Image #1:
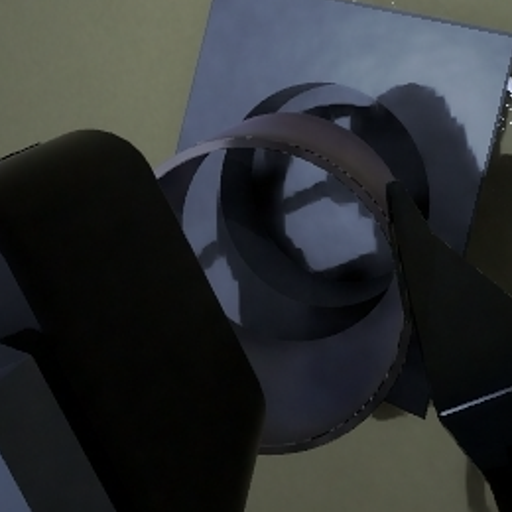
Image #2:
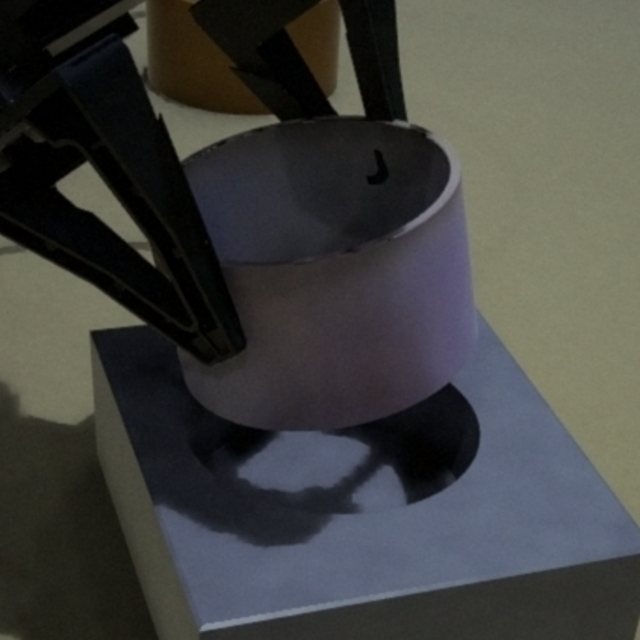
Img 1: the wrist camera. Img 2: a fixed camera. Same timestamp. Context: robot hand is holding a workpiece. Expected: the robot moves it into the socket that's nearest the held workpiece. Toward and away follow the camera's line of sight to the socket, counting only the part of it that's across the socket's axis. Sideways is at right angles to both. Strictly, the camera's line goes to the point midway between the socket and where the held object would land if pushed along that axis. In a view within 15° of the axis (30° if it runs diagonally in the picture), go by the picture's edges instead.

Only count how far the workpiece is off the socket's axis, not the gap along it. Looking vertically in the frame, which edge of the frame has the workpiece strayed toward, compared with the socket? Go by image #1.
The bottom edge
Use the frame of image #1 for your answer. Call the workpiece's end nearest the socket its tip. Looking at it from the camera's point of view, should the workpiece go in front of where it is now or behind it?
front
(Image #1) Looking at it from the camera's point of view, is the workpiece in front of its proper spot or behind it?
behind
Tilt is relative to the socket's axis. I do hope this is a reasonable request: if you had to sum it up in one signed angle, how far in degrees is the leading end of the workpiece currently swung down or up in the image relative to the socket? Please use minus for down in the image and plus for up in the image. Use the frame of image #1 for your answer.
+10.3°
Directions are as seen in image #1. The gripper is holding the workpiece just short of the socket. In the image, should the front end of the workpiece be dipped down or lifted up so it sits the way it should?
down
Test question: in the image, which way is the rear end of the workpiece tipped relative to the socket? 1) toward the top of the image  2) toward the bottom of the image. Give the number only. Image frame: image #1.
2
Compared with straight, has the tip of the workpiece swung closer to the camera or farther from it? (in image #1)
farther
